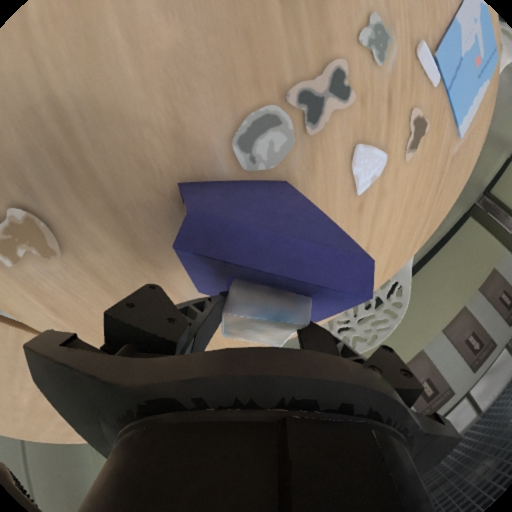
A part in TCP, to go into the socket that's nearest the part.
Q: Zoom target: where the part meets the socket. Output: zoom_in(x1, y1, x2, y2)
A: zoom_in(190, 200, 390, 400)
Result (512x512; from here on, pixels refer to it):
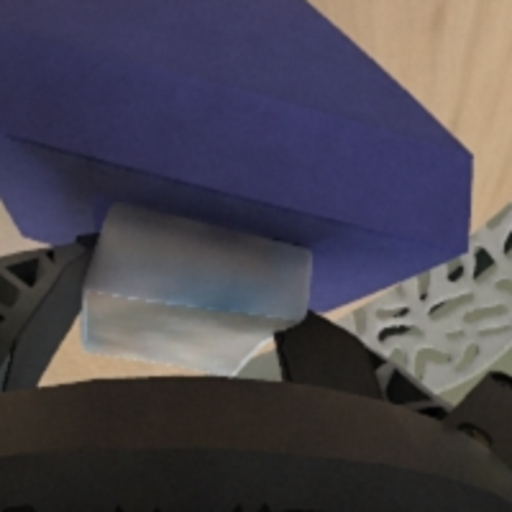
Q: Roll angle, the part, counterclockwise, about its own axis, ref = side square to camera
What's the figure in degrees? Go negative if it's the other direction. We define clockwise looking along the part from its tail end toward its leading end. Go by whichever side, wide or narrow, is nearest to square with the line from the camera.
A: -5
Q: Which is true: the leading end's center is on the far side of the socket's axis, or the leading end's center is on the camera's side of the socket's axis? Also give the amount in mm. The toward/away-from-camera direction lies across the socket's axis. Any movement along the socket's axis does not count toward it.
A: Can't tell exactly from this view: probably between 5.0 mm to the camera's side and 8.0 mm to the far side. I'd look again from closer, or from another side.
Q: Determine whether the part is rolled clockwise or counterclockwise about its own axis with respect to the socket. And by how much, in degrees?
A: clockwise, 1°
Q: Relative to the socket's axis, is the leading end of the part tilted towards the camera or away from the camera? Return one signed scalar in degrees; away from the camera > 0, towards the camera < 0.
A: 13
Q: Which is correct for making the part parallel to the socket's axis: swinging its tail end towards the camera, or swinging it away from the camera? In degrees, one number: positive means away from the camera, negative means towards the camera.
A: 13
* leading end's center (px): (191, 273)
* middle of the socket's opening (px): (183, 248)
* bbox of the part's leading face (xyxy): [99, 193, 314, 329]
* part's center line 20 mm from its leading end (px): (176, 338)
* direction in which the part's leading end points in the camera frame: [0.22, -0.77, 0.60]
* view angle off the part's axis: 65°
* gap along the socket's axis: 7.2 mm
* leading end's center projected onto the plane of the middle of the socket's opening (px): (196, 249)
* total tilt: 14°
